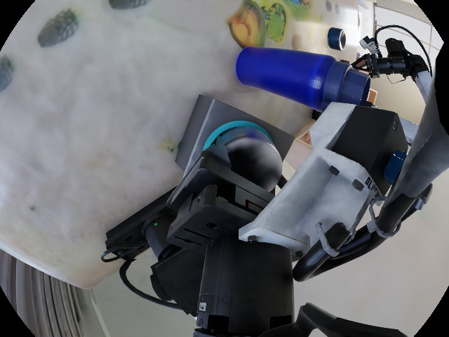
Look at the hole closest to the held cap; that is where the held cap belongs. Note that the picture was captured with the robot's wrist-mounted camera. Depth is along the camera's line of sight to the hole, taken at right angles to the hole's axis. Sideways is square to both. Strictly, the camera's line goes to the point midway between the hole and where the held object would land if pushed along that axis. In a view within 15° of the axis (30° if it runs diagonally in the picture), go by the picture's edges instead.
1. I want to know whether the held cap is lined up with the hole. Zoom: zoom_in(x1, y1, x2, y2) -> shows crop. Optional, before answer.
zoom_in(170, 120, 300, 250)
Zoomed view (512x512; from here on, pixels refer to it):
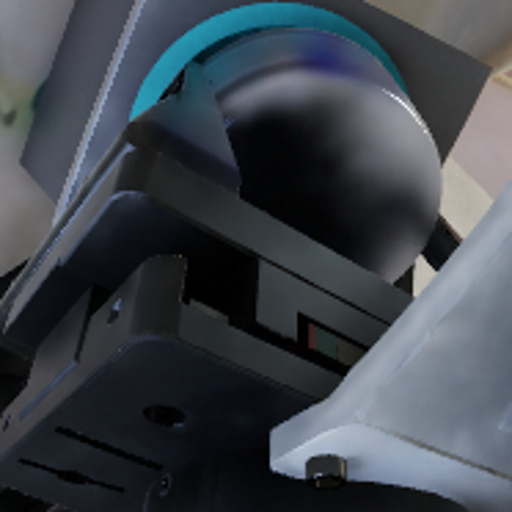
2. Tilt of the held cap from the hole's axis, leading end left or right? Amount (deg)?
Right, 5°
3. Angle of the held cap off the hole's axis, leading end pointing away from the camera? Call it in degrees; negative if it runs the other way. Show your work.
Leading end at (288, 147)
30 mm back along its center line: (307, 199)
If it were straight, that would be at (313, 188)
The difference has a component of 7.5 px farther from the camera
At about 3.66 px/mm, that's 7.5 / 3.66 = 2.0 mm
Its back end leans asin(2.0 / 30) = 4° that way, so its leading end points closer to the camera
Answer: -4
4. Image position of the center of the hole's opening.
(275, 151)
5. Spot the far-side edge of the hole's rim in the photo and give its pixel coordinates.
(328, 245)
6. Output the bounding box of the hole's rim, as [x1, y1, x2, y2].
[148, 25, 393, 262]
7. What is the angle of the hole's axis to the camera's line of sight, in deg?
23°
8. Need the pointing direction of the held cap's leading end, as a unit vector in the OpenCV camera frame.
[-0.07, -0.48, 0.87]
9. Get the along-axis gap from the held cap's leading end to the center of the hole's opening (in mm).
5.0 mm
